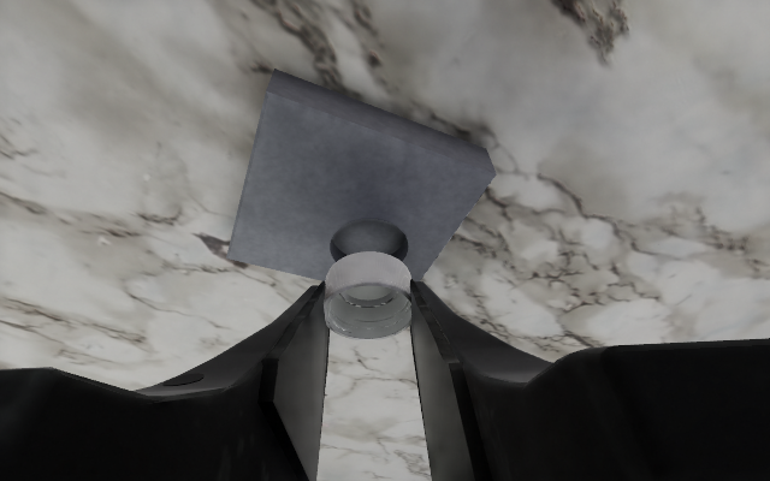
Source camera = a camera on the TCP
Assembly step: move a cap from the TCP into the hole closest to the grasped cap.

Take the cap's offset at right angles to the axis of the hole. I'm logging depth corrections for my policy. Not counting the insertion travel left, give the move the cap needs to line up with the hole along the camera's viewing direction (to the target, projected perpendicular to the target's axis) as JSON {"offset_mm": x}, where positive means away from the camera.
{"offset_mm": 8.8}
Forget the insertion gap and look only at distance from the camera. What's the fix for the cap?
Move it away from the camera.
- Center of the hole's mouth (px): (369, 248)
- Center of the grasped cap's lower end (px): (368, 279)
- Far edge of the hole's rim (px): (369, 274)
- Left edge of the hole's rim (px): (329, 249)
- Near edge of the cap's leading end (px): (368, 249)
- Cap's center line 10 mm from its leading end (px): (369, 302)
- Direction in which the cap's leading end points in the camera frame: [-0.05, -0.68, 0.73]
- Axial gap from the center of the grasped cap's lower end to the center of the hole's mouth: 24.5 mm
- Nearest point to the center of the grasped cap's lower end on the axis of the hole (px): (370, 295)
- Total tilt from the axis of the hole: 0.8 degrees
